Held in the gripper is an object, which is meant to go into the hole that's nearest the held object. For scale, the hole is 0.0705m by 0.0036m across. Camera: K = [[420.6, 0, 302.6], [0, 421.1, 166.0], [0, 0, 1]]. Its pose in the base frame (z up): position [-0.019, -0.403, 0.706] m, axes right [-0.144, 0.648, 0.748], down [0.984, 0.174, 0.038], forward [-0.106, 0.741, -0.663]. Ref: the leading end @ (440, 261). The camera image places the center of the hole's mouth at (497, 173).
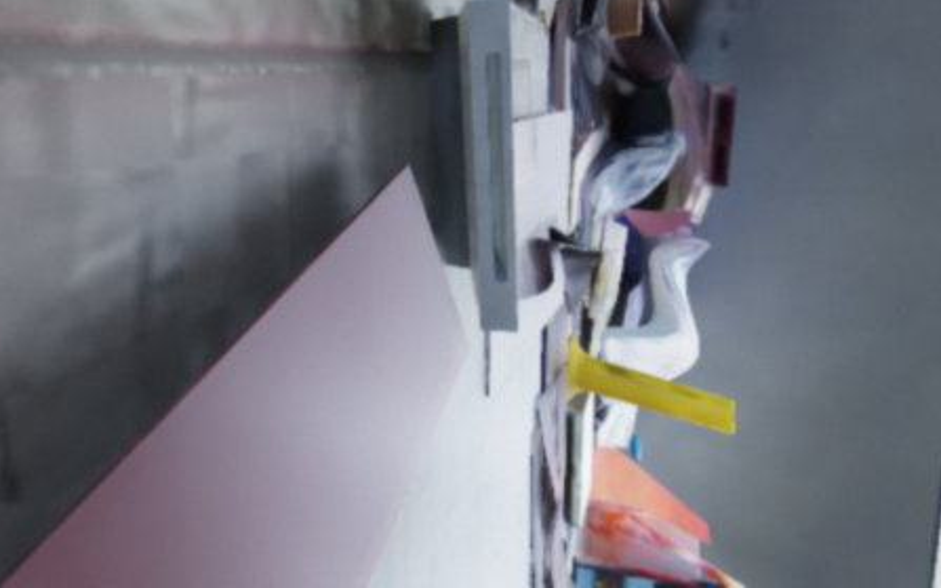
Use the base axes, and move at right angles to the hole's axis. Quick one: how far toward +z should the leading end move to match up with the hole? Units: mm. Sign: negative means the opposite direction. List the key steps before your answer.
Move to the right ≈ 21.4 mm, along [-0.30, 0.31, 0.90]
Move further from the camera ≈ -22.3 mm, along [0.88, 0.45, 0.13]
z: 21.4 × 0.9 + -22.3 × 0.13 = 16.4 mm
Final answer: +16.4
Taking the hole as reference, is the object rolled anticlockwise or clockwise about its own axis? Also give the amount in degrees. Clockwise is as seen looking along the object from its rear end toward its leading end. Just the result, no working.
11° anticlockwise
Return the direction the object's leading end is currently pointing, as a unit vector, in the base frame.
[-0.58, 0.81, -0.03]
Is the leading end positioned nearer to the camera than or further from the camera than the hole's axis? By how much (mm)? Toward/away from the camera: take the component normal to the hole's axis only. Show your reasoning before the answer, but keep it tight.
Leading end at (440, 261), hole at (497, 173)
Gap along the axis ≈ 6.8 mm
Pushed straight in, it lands at (439, 252)
Its miss has a component of 68.4 px further from the camera
Scale that way ≈ 3.06 px/mm
Offset = 68.4 / 3.06 = 22.4 mm
Final answer: 22.4 mm further
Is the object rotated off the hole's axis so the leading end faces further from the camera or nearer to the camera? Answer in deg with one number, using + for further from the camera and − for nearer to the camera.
-9
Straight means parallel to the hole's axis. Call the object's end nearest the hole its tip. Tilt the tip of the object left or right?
Left
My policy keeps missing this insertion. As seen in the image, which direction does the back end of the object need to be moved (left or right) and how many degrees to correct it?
Right, 23 degrees
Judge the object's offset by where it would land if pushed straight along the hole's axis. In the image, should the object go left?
No
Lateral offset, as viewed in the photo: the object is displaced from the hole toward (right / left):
Left
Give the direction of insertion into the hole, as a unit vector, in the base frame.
[-0.37, 0.84, -0.41]
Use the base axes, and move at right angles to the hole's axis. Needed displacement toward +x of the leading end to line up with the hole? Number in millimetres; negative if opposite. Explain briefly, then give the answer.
Move to the right ≈ 21.4 mm, along [-0.30, 0.31, 0.90]
Move further from the camera ≈ -22.3 mm, along [0.88, 0.45, 0.13]
x: 21.4 × -0.3 + -22.3 × 0.88 = -26.0 mm
Final answer: -26.0
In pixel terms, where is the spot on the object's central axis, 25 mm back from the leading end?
(406, 315)
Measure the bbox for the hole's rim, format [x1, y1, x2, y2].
[486, 52, 507, 281]
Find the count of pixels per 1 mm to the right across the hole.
3.6
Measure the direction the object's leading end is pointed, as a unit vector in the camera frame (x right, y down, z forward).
[0.59, -0.43, 0.68]
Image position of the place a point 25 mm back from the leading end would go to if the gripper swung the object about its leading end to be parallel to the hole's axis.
(441, 304)
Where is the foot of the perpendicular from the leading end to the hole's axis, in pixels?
(500, 179)
